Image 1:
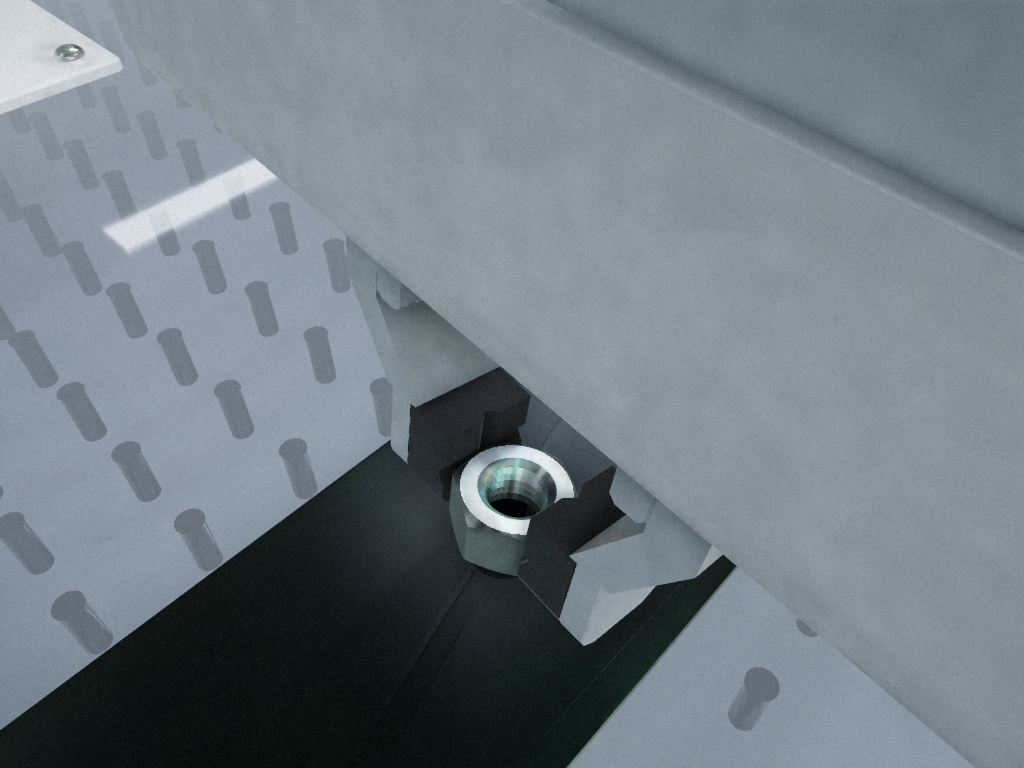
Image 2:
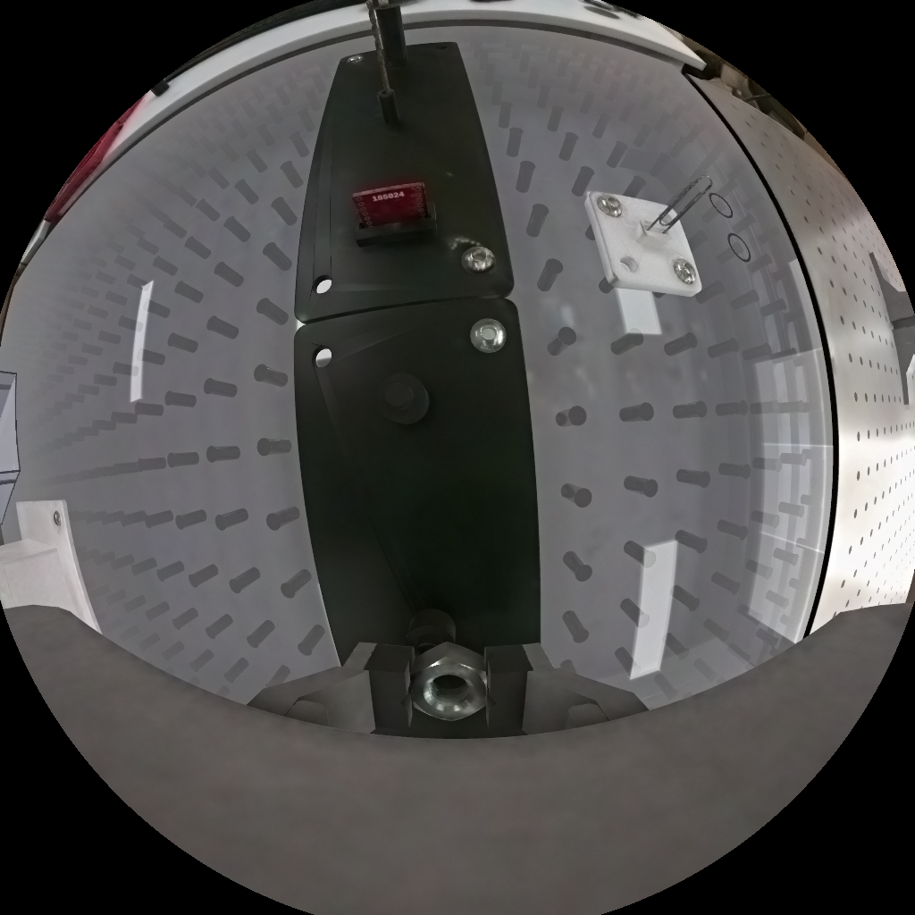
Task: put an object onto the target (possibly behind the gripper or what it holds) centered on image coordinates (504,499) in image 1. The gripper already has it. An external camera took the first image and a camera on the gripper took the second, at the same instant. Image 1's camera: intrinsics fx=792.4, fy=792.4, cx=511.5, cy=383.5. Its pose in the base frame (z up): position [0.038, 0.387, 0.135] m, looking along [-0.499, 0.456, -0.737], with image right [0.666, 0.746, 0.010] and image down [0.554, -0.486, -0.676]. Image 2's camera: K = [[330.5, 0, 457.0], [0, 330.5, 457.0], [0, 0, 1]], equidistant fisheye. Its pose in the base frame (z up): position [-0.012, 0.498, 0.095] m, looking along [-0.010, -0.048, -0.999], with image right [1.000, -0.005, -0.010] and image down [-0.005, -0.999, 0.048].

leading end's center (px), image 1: [509, 526]
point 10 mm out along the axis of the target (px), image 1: [505, 465]
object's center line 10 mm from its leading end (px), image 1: [517, 488]
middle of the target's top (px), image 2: [428, 655]
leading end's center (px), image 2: [449, 672]
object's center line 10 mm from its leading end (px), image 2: [449, 692]
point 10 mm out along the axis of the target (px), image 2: [425, 677]
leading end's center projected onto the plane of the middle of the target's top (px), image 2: [450, 667]
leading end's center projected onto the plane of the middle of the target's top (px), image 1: [509, 535]

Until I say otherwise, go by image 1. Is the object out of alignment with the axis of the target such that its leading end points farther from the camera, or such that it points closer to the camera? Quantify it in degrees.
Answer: 5° closer

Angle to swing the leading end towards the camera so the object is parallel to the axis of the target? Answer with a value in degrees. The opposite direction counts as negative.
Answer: -5

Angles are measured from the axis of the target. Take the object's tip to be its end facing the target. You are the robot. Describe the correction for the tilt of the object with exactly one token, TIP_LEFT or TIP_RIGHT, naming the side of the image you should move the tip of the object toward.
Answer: TIP_RIGHT

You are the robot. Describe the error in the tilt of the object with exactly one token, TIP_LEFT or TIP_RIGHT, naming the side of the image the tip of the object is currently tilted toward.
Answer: TIP_LEFT

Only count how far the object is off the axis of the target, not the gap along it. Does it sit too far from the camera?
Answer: No.

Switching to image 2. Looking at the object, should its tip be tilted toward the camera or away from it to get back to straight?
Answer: toward
